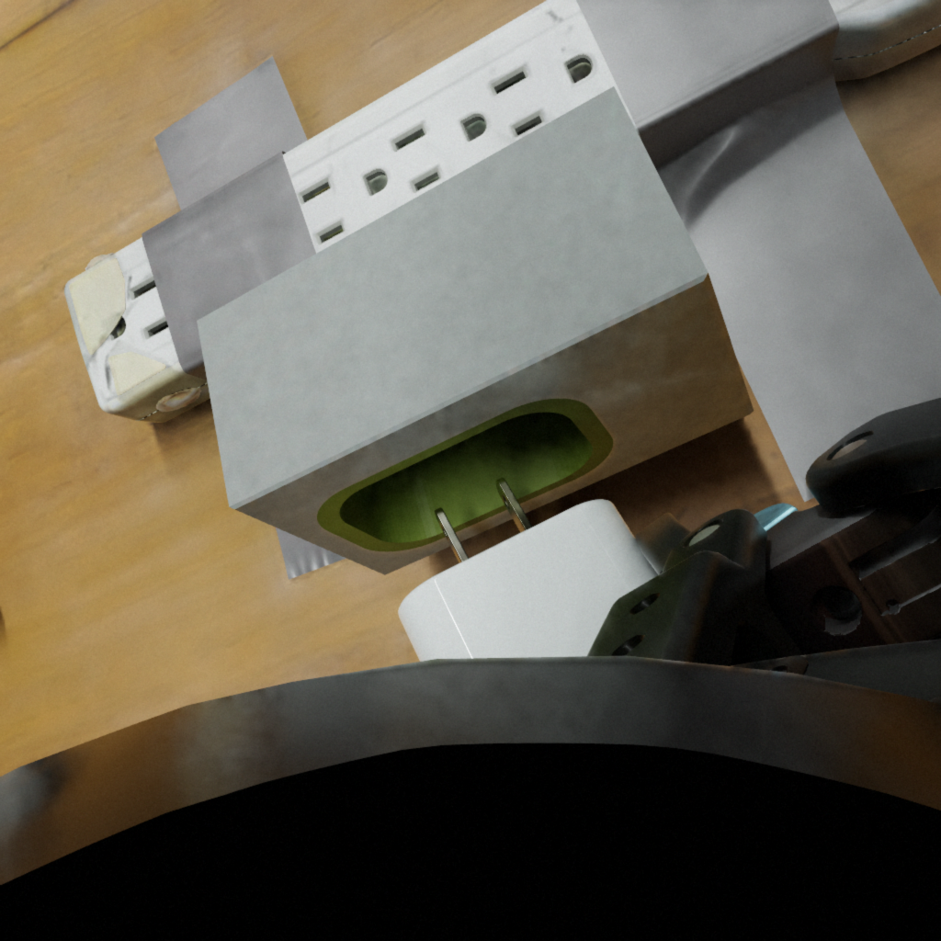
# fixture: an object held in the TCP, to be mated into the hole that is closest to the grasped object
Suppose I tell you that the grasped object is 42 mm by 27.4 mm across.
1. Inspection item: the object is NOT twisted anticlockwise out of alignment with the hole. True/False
True

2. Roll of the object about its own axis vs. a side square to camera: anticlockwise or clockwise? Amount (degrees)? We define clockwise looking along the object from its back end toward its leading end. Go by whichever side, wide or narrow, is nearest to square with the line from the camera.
7° clockwise

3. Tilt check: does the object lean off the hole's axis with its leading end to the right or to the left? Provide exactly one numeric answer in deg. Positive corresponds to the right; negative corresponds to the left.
-11

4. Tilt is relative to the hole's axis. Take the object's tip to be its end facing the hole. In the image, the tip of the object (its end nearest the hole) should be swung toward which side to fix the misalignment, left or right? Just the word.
right

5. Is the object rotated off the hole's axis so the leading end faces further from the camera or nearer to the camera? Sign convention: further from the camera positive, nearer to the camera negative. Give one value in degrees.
1

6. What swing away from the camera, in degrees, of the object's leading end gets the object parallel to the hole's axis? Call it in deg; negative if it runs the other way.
-1

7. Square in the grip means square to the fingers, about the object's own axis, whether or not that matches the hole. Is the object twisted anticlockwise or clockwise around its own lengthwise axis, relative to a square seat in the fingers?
Clockwise

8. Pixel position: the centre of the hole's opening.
(468, 483)

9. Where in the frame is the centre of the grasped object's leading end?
(468, 497)

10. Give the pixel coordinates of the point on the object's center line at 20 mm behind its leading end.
(518, 587)

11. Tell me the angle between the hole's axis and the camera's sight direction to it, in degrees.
65

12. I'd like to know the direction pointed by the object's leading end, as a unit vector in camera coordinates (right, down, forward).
[-0.44, -0.78, 0.44]

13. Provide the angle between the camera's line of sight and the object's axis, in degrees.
65

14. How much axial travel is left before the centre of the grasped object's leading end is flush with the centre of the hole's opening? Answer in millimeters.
2.7 mm

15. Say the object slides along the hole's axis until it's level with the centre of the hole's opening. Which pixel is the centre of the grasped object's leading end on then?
(464, 484)

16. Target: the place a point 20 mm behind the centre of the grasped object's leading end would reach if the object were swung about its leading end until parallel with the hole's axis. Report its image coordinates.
(499, 595)
